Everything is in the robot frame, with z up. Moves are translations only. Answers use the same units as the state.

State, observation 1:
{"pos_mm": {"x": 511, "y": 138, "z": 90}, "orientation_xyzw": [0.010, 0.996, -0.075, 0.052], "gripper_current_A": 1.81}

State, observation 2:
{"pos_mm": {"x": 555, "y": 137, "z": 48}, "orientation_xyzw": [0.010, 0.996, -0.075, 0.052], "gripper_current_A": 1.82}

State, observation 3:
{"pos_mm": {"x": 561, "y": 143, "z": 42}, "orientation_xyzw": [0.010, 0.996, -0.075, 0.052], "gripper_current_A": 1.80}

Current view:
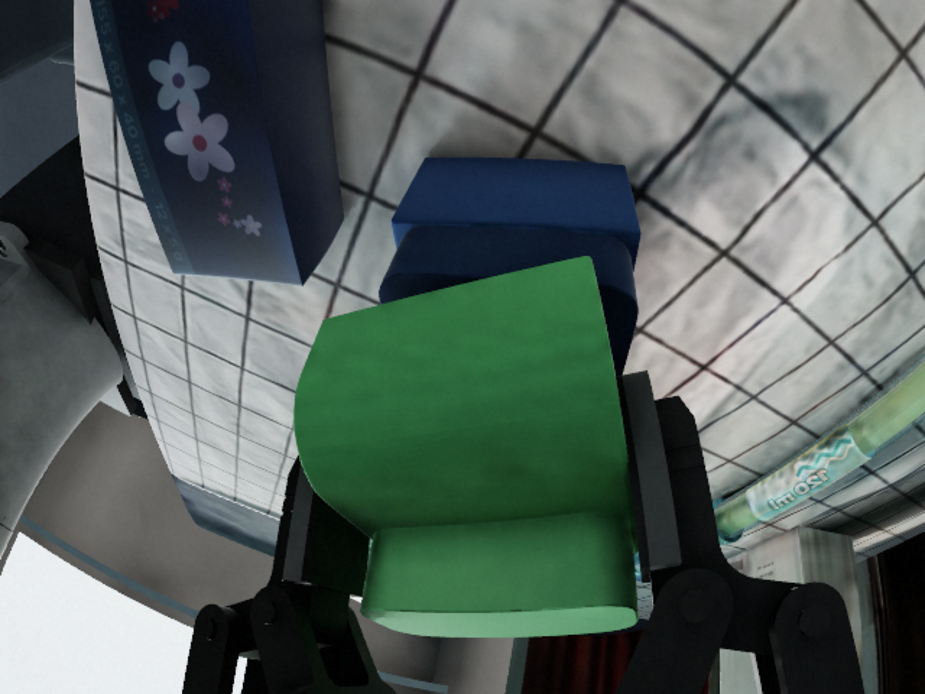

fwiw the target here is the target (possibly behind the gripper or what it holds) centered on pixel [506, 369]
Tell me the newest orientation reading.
[0.010, 0.996, -0.075, 0.052]

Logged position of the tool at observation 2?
{"x": 555, "y": 137, "z": 48}

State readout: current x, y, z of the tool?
{"x": 561, "y": 143, "z": 42}

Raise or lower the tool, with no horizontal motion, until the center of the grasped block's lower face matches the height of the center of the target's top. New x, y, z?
{"x": 561, "y": 143, "z": 38}
